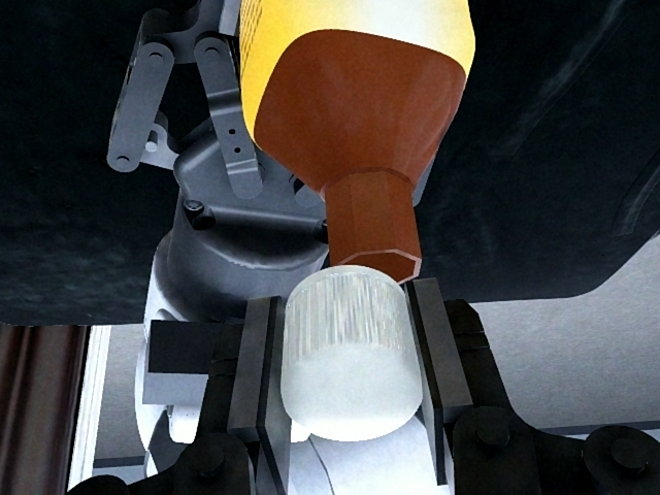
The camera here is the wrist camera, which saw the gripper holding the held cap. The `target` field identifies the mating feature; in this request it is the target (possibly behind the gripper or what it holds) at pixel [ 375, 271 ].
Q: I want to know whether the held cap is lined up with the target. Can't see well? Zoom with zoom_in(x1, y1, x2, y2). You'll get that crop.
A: zoom_in(170, 180, 480, 490)
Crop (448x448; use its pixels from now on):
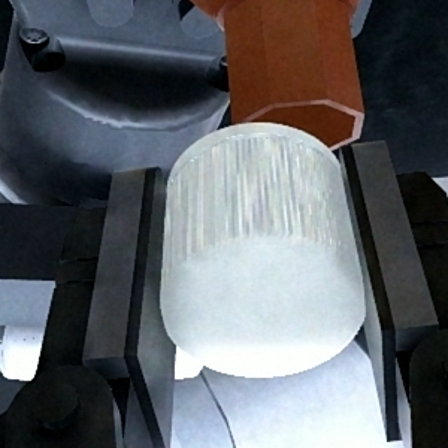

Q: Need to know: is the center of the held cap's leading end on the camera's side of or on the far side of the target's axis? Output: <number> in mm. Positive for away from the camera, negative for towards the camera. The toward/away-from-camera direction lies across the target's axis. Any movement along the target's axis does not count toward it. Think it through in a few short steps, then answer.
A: Leading end at x=256, y=194, target at x=297, y=132
Gap along the axis ≈ 10.7 mm
Pushed straight on, it lands at x=251, y=134
Its miss has a component of 1.9 px towards the camera
Scale that way ≈ 2.56 px/mm
Offset = 1.9 / 2.56 = 0.7 mm
=> -0.7

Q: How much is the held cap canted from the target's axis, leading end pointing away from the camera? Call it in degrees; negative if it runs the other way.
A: 27

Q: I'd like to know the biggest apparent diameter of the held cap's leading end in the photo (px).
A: 179 px

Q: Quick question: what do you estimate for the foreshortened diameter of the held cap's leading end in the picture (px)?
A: 136 px

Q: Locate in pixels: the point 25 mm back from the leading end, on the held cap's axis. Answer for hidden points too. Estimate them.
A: x=264, y=313

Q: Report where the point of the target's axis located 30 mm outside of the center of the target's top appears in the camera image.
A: x=317, y=309

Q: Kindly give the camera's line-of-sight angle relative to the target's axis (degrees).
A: 65°

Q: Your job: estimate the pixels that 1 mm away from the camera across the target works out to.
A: 2.6

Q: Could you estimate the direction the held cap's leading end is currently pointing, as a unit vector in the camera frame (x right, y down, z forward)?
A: [-0.02, -0.57, 0.82]

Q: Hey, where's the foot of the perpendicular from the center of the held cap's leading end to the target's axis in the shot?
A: x=304, y=191

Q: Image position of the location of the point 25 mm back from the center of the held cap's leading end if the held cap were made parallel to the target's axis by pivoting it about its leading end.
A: x=270, y=351
